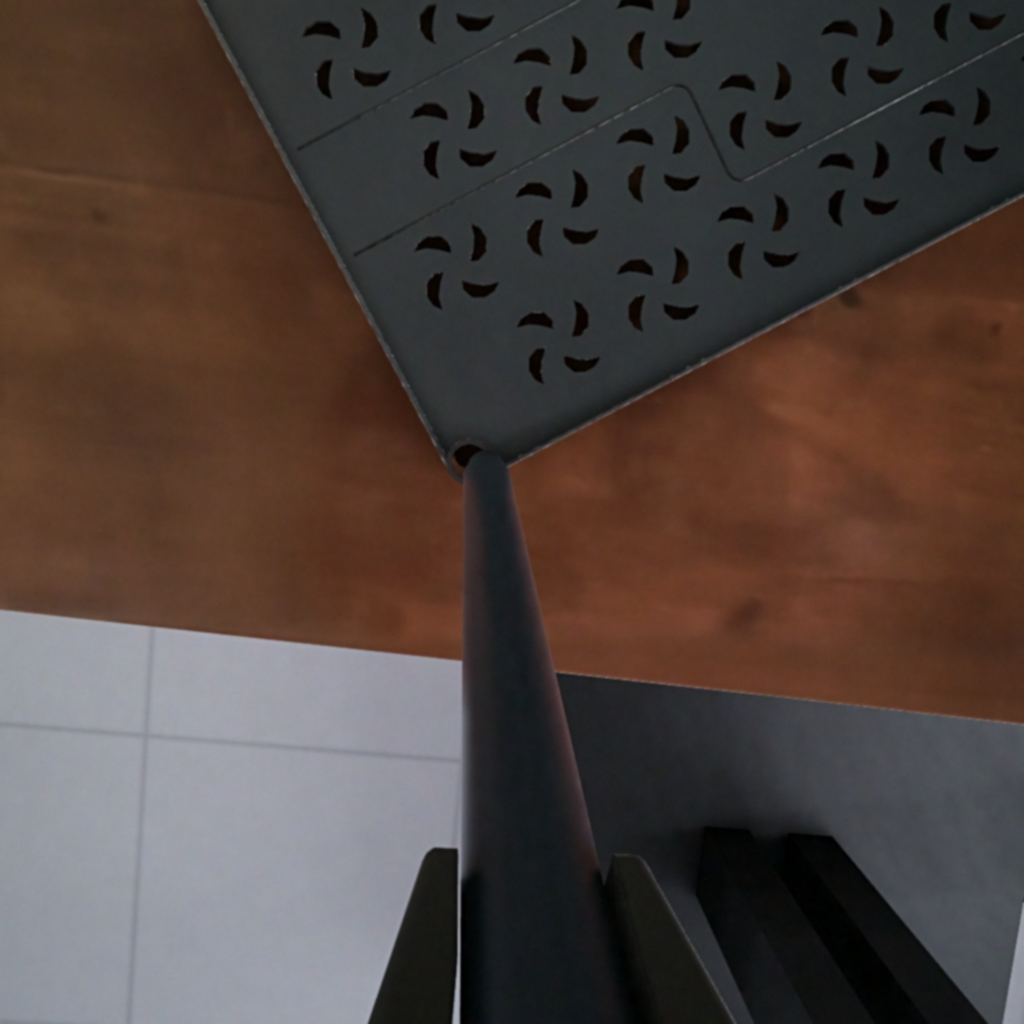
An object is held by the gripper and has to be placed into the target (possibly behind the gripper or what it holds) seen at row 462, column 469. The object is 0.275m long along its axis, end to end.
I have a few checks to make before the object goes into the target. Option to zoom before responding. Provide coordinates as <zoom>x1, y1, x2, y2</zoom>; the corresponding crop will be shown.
<zoom>410, 400, 550, 540</zoom>
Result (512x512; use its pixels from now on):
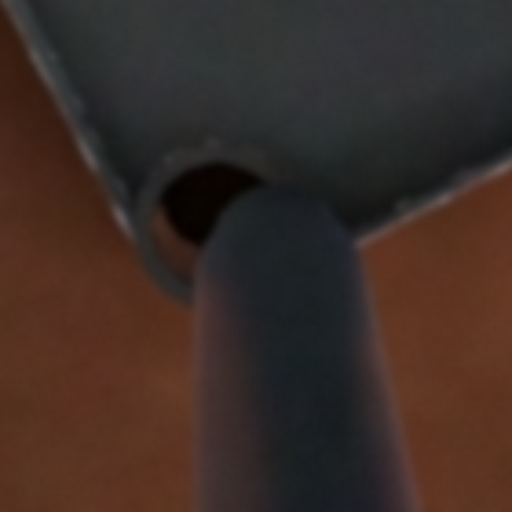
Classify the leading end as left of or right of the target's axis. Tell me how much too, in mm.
Right, 5.7 mm
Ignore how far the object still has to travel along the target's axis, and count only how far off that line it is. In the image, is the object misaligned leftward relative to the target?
No
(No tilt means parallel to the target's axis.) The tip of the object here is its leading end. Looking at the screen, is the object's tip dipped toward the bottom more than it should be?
No
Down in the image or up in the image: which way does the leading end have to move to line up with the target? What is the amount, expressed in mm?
Up, 1.8 mm
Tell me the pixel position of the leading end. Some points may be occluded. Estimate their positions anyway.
(276, 247)
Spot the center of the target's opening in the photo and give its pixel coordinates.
(217, 227)
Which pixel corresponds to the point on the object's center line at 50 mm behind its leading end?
(289, 365)
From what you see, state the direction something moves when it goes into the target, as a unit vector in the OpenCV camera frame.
[-0.05, -0.12, 0.99]
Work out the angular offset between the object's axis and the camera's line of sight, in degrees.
11°
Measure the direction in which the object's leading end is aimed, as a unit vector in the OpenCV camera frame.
[-0.05, -0.24, 0.97]
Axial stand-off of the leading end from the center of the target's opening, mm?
Unclear when looking along the axis: about 0 to 30 mm. A side view would settle it.
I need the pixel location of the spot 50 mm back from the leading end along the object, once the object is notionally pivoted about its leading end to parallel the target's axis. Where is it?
(287, 291)
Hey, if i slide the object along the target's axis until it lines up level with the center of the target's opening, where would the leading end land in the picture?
(276, 245)
